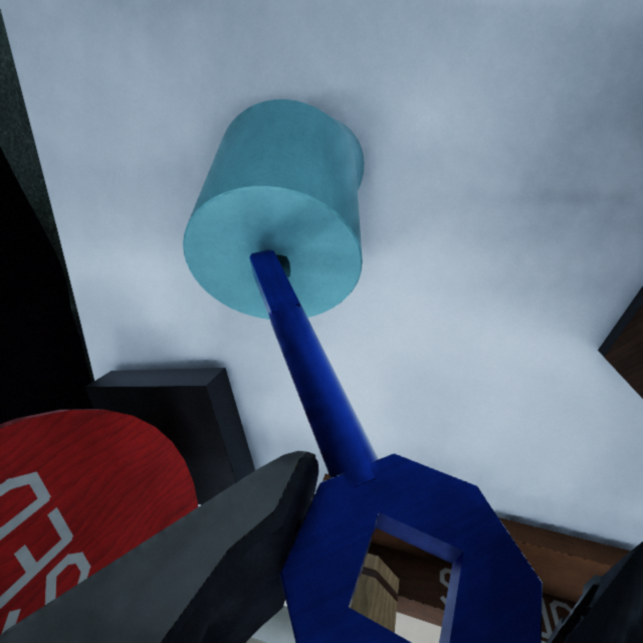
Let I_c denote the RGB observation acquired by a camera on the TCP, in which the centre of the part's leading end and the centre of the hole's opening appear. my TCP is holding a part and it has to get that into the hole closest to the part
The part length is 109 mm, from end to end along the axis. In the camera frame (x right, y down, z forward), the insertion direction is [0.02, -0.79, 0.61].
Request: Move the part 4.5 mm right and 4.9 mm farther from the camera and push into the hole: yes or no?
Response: No. Swing the part's rear end 18.9 degrees left and 13.8 degrees farther from the camera, pivoting on its leading end. Then make that move, and push it straight in.
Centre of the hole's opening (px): (274, 267)
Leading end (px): (261, 259)
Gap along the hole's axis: 2.4 mm
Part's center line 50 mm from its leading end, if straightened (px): (235, 402)
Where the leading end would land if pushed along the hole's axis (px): (262, 254)
